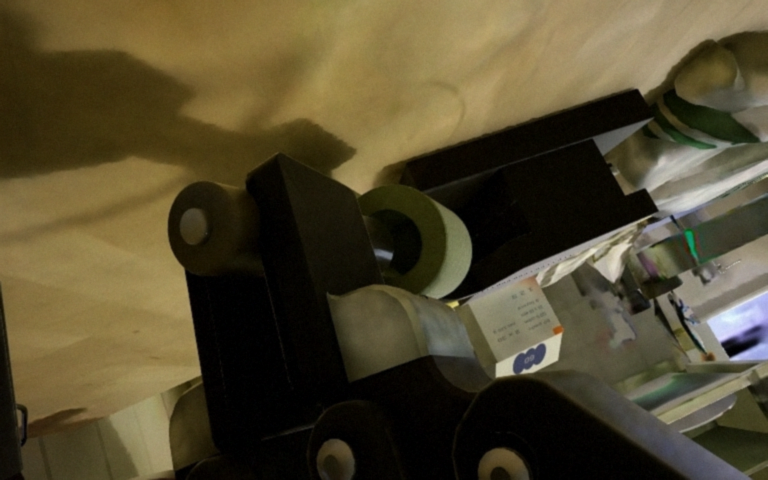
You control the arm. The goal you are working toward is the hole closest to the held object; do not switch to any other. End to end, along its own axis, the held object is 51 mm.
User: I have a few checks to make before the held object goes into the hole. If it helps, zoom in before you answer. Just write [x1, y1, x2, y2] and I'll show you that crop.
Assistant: [160, 120, 480, 440]
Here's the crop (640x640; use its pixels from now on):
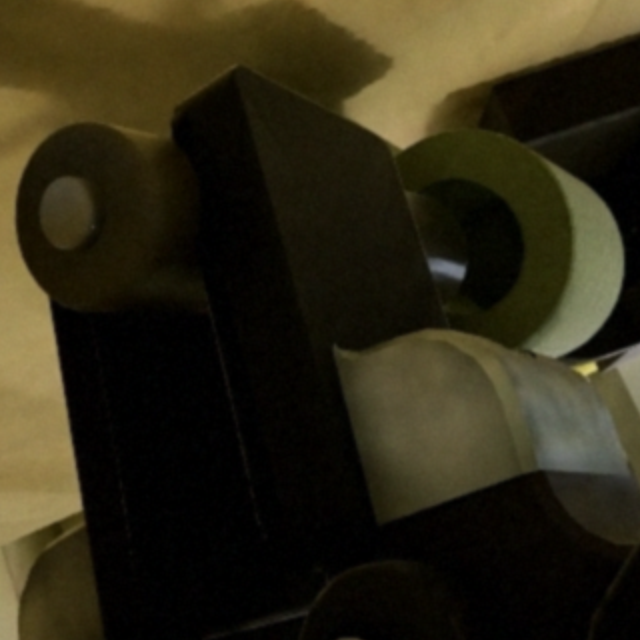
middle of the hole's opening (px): (458, 245)
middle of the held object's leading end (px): (417, 254)
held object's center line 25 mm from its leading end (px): (292, 243)
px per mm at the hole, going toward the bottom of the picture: 8.5
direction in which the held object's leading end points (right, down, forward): [0.43, 0.05, 0.90]
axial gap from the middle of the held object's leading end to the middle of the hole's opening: 4.1 mm
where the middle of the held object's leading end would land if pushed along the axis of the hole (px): (430, 257)
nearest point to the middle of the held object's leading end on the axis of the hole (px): (445, 242)
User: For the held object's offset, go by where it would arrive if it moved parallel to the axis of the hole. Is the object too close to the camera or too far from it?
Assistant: Too far
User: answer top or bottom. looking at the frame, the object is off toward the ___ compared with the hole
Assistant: bottom
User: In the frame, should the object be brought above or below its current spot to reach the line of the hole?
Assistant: Above
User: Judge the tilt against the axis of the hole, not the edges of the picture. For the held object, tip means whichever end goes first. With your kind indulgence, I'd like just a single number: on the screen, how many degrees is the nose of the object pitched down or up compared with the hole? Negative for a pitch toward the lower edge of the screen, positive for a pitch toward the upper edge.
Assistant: +3°
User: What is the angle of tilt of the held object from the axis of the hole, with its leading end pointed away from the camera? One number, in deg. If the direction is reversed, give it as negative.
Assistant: -4
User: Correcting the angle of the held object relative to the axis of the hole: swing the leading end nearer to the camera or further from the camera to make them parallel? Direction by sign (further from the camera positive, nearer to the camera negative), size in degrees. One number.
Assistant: +4
